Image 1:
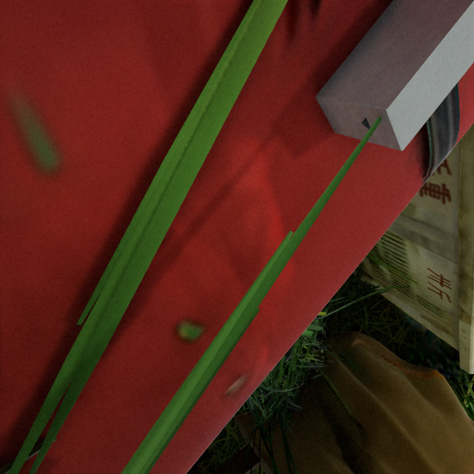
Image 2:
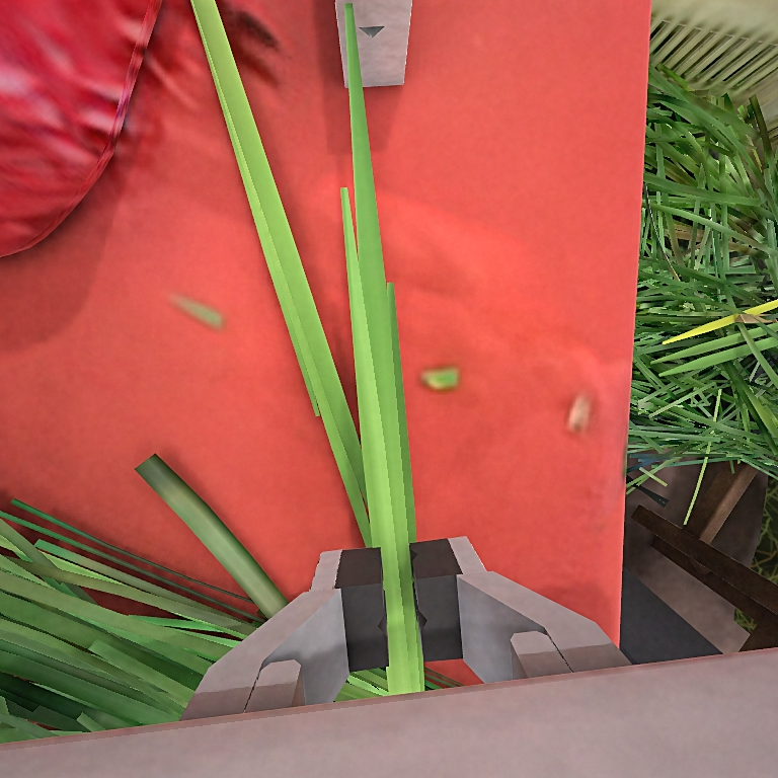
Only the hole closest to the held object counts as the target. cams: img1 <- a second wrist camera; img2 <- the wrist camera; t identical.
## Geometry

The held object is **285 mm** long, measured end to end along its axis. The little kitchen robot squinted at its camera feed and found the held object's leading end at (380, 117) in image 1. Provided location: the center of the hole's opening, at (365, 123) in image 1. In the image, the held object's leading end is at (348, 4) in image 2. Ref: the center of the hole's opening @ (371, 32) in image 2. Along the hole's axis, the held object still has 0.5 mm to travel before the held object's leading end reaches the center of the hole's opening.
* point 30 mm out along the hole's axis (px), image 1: (304, 199)
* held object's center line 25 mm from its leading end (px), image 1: (330, 188)
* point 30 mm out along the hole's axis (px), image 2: (381, 159)
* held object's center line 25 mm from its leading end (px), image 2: (357, 116)
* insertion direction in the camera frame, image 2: [-0.08, -0.99, -0.13]
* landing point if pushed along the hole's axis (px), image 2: (348, 2)
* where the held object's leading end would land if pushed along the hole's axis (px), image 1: (381, 116)

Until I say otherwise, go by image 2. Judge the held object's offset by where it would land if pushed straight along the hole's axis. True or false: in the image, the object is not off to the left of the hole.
False

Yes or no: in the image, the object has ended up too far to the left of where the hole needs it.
Yes

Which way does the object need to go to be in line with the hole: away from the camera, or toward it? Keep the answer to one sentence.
It needs to go away from the camera.

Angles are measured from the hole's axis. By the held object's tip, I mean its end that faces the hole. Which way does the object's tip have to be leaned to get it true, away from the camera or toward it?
Toward

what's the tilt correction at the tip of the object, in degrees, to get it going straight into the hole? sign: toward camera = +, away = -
+5°
